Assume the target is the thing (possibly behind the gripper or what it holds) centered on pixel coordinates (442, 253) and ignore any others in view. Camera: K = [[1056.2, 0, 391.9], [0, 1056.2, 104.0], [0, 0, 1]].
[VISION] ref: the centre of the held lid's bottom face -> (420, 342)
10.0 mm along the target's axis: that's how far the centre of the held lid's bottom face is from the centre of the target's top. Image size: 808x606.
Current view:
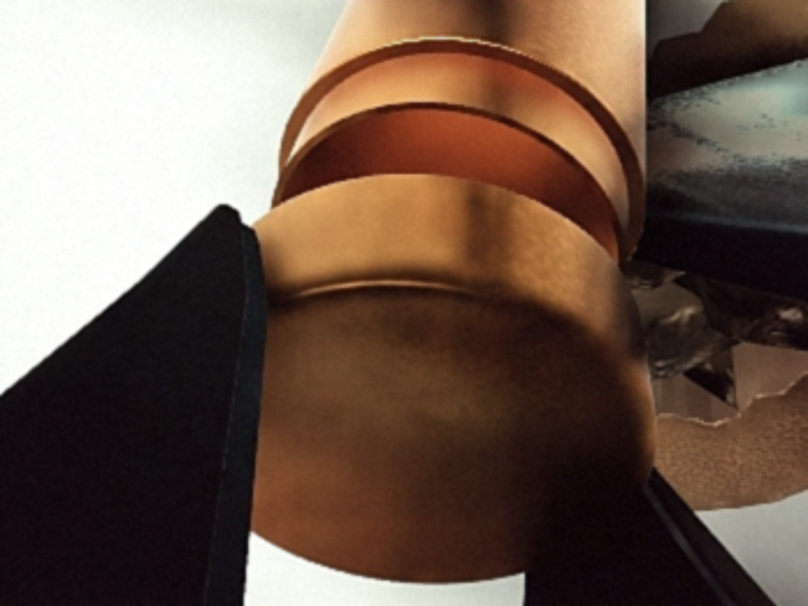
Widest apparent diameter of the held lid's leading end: 438 px
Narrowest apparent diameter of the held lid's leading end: 302 px
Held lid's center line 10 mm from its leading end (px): (412, 451)
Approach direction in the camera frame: [0.19, -0.54, 0.82]
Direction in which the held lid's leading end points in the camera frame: [0.08, -0.57, 0.82]
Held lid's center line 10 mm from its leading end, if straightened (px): (394, 446)
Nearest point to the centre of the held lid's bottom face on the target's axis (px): (422, 339)
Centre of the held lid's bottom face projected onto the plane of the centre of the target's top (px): (440, 256)
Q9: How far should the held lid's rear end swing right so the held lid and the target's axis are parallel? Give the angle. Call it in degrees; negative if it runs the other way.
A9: -7.1
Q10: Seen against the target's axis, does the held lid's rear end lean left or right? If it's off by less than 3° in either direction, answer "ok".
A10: Right
